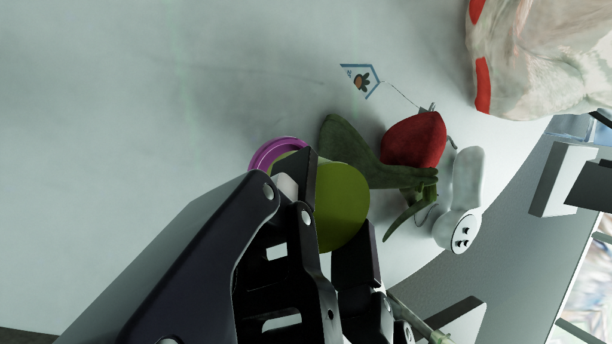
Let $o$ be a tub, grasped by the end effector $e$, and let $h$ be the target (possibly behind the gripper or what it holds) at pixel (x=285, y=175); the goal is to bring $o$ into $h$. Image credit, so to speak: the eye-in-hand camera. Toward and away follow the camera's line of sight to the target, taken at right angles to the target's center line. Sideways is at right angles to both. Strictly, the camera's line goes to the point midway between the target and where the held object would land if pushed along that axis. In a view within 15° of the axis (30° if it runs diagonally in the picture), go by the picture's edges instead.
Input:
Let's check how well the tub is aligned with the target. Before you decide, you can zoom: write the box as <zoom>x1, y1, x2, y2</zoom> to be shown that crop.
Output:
<zoom>210, 110, 370, 270</zoom>
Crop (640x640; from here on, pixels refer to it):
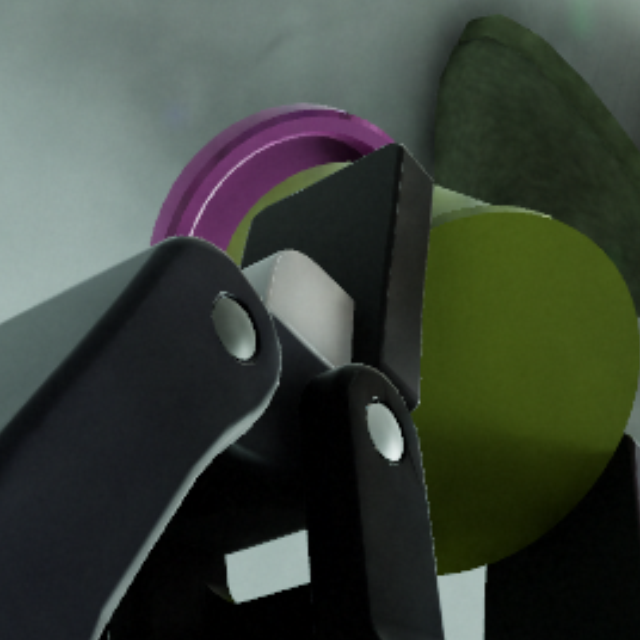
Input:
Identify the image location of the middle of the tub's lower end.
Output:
(331, 277)
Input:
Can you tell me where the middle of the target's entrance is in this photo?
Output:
(303, 261)
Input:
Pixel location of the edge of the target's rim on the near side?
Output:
(207, 201)
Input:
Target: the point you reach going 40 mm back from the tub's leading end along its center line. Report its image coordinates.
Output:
(450, 379)
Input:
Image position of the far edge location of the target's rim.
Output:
(388, 314)
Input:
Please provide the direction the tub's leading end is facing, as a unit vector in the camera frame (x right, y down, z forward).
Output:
[-0.41, -0.30, 0.86]
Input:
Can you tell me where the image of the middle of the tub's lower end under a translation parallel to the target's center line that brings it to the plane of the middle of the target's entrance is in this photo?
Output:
(291, 252)
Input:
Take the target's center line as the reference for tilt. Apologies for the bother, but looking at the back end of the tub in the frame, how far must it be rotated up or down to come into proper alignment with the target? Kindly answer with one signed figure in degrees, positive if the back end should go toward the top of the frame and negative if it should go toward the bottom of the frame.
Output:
+4.2°
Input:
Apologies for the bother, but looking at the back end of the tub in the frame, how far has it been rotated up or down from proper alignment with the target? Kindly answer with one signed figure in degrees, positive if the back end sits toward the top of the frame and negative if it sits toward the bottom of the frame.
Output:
-4.2°
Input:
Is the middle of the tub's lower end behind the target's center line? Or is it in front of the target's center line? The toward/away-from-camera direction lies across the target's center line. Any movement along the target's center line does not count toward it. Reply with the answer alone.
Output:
In front
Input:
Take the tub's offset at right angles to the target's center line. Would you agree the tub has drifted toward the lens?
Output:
Yes
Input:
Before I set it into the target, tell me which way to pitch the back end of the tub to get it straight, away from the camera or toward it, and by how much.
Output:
Away from the camera by 8.1°
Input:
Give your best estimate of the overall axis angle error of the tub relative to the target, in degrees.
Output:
9.1°
